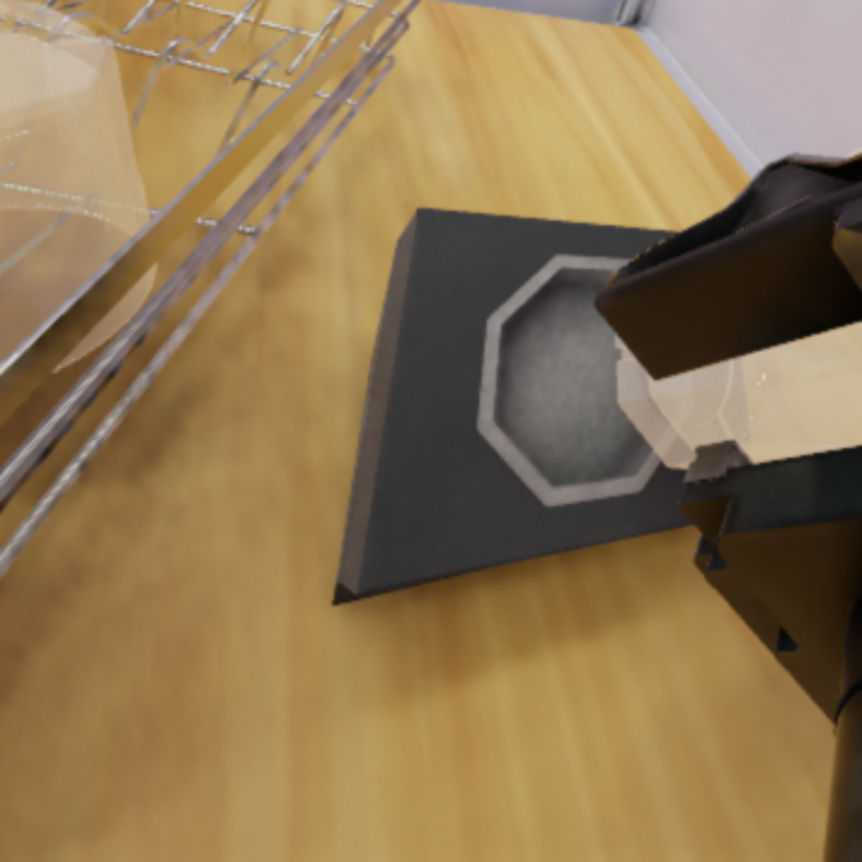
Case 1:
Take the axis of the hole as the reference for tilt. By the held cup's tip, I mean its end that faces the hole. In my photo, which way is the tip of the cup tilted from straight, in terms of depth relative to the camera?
Toward the camera
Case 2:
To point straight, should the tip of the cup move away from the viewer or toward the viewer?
away
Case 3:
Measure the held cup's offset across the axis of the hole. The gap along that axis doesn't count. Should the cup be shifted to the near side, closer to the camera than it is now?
Yes
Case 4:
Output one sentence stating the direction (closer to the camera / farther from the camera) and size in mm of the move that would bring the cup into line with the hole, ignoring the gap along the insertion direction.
Move it 20.3 mm closer to the camera.
